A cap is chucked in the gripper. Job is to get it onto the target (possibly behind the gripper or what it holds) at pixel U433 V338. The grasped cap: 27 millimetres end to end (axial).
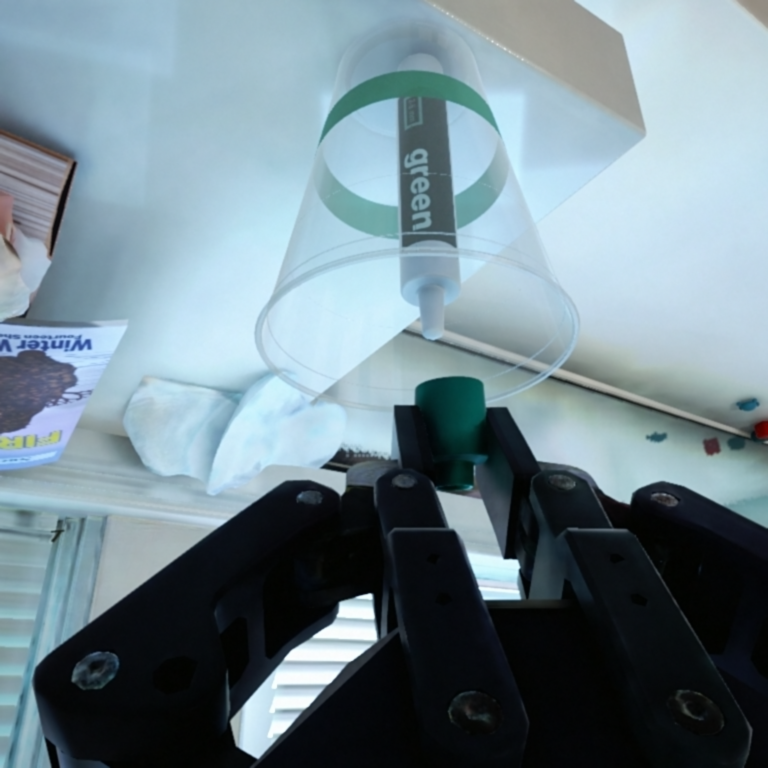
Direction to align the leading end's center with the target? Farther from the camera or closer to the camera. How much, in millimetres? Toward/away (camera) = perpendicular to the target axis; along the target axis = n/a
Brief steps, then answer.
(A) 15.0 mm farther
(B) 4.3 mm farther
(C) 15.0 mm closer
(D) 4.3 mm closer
Leading end at [448, 385], target at [433, 338]
Gap along the axis ≈ 17.2 mm
Pushed straight on, it lands at [445, 329]
Its miss has a component of 7.8 px closer to the camera
Scale that way ≈ 1.8 px/mm
Offset = 7.8 / 1.8 = 4.3 mm
So: B

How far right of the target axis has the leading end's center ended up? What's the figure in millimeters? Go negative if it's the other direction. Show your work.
Leading end at [448, 385], target at [433, 338]
Gap along the axis ≈ 17.2 mm
Pushed straight on, it lands at [445, 329]
Its miss has a component of 13.0 px right
Scale that way ≈ 3.59 px/mm
Offset = 13.0 / 3.59 = 3.6 mm
So: +3.6

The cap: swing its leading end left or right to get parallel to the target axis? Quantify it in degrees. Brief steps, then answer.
Leading end at [448, 385]
20 mm back along its center line: [451, 459]
If it were straight, that would be at [452, 457]
The difference has a component of 1.1 px left
At about 3.97 px/mm, that's 1.1 / 3.97 = 0.3 mm
Its tail end leans asin(0.3 / 20) = 1° that way, so its leading end points right
So: left, 1°

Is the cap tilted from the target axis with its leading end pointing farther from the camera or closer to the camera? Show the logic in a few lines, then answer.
Leading end at [448, 385]
20 mm back along its center line: [451, 459]
If it were straight, that would be at [452, 457]
The difference has a component of 3.3 px farther from the camera
At about 1.31 px/mm, that's 3.3 / 1.31 = 2.5 mm
Its tail end leans asin(2.5 / 20) = 7° that way, so its leading end points closer to the camera
So: closer

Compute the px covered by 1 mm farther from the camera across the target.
1.8

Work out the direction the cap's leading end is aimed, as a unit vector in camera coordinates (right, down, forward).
[-0.01, -0.95, 0.32]
